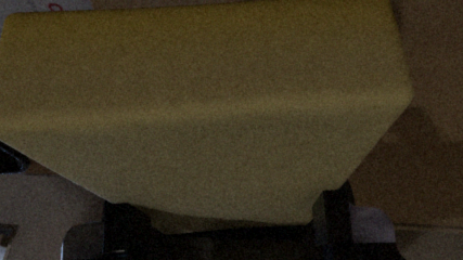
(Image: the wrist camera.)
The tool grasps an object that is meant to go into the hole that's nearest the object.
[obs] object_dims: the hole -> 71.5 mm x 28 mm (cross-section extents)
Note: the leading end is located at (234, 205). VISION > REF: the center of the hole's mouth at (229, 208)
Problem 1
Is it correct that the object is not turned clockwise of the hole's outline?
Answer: Yes
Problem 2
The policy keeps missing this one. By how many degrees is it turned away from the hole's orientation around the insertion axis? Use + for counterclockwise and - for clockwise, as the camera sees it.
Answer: 6°
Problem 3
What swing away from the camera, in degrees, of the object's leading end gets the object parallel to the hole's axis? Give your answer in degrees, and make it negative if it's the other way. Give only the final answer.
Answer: -5
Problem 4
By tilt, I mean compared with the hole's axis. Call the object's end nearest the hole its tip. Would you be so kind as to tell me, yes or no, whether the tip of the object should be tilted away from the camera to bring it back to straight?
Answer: No
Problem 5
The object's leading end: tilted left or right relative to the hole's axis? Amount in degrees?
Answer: 1 degree right
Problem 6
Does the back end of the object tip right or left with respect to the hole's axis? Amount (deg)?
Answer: 1 degree left
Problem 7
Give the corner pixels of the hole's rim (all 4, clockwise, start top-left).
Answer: (159, 179), (303, 183), (305, 240), (149, 235)
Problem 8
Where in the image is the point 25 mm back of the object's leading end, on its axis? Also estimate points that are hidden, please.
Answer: (230, 191)
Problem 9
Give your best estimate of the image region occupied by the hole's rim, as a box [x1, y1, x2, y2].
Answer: [149, 179, 305, 240]
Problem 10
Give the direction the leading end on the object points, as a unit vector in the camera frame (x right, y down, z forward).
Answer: [0.01, 0.36, 0.93]
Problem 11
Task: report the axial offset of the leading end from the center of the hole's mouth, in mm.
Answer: 1.8
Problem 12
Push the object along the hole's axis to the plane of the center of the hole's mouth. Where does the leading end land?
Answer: (235, 206)
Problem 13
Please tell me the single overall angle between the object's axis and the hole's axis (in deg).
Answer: 5
